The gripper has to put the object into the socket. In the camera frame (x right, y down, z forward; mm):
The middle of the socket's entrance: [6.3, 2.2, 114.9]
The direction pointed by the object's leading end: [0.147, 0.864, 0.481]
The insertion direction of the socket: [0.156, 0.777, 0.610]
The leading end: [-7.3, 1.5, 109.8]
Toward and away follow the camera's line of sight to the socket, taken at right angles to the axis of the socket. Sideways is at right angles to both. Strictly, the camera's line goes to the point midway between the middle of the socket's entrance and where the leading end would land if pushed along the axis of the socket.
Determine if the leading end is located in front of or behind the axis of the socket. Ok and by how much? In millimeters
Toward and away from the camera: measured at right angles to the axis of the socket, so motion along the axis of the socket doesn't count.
1.9 mm in front
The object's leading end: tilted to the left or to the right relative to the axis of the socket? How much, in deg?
2° left
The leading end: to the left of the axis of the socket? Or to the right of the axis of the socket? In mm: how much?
13.3 mm left
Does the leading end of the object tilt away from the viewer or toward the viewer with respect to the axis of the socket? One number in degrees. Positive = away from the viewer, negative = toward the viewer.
-9
